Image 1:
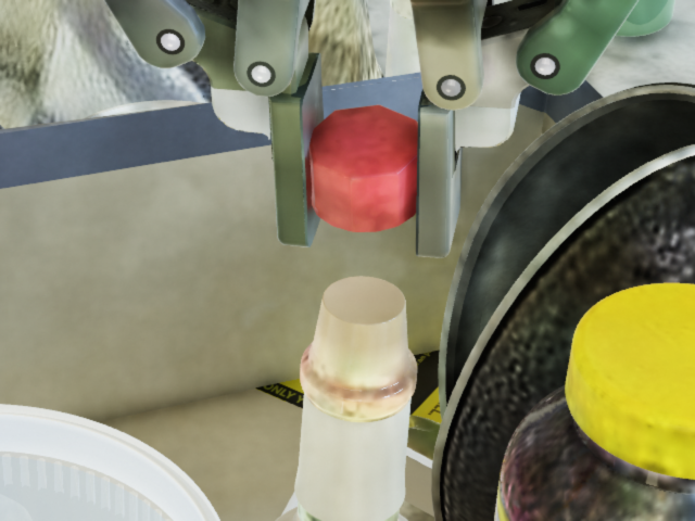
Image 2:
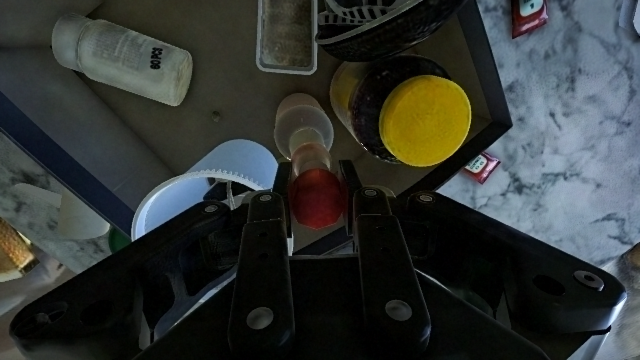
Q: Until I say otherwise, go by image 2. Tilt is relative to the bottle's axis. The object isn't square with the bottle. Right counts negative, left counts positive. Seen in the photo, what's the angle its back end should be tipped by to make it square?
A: -5°
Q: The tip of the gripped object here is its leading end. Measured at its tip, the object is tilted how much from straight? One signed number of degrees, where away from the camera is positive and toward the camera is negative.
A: -6°
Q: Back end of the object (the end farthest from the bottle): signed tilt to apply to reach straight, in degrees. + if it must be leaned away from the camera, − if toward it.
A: -6°
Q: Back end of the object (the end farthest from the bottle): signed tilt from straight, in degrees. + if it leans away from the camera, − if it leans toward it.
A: 6°
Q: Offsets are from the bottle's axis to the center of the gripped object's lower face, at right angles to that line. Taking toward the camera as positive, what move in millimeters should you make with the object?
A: -2.5 mm
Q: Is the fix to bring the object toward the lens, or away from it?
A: Away from the lens, 2.5 mm.
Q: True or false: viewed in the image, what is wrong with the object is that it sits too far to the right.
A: False
